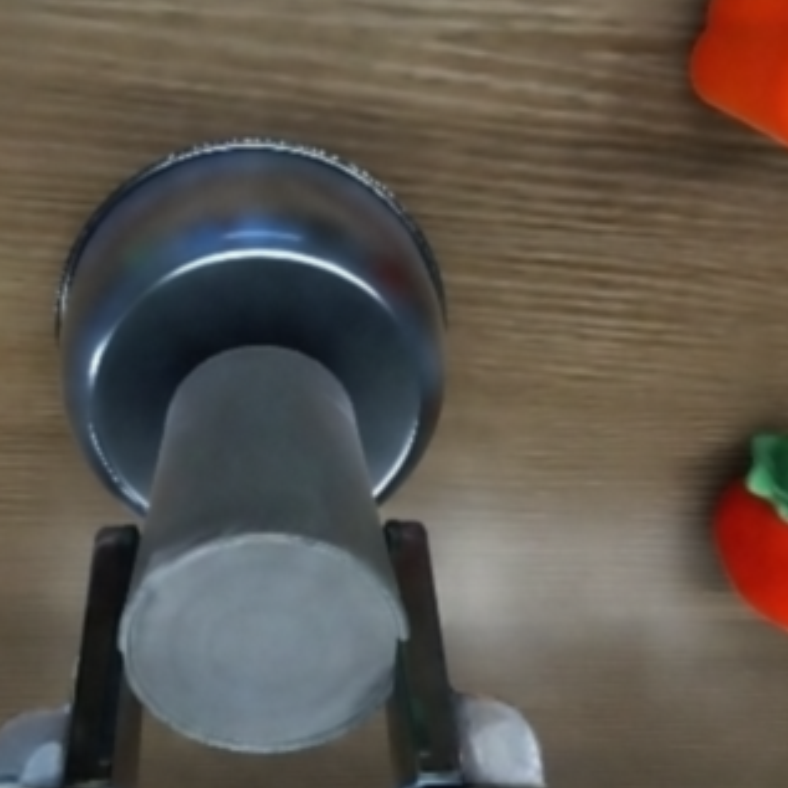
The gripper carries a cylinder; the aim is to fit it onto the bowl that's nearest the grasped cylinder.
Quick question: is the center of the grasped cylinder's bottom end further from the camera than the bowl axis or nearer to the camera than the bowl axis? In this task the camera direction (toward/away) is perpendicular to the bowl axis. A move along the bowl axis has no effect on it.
Nearer

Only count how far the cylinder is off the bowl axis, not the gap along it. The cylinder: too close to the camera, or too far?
Too close

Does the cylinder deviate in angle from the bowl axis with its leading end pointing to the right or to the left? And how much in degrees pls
Right, 1 degree

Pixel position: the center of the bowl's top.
(257, 412)

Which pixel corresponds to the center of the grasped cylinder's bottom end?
(260, 431)

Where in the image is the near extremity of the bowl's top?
(247, 247)

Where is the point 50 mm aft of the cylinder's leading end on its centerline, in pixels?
(263, 587)

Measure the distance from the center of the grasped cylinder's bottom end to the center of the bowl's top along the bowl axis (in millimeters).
15 mm

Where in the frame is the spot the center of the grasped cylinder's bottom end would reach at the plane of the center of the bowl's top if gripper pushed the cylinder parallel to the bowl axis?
(258, 399)

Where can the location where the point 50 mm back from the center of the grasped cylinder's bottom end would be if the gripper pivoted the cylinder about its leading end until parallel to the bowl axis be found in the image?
(270, 584)
